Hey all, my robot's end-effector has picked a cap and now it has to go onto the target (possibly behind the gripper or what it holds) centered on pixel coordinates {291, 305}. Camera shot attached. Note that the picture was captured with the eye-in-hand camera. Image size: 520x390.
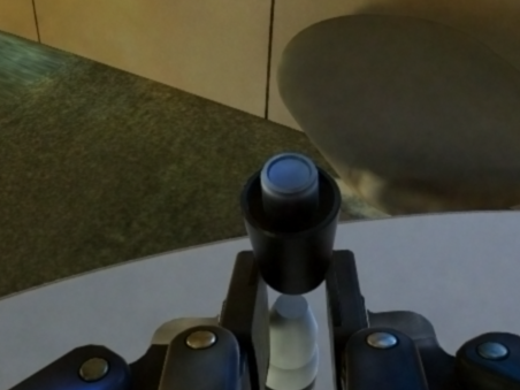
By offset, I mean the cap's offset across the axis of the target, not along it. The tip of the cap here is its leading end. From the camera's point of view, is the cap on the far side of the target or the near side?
The near side
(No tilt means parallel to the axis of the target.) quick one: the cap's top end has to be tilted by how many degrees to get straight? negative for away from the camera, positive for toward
-8°
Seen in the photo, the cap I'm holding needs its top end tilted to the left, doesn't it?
No
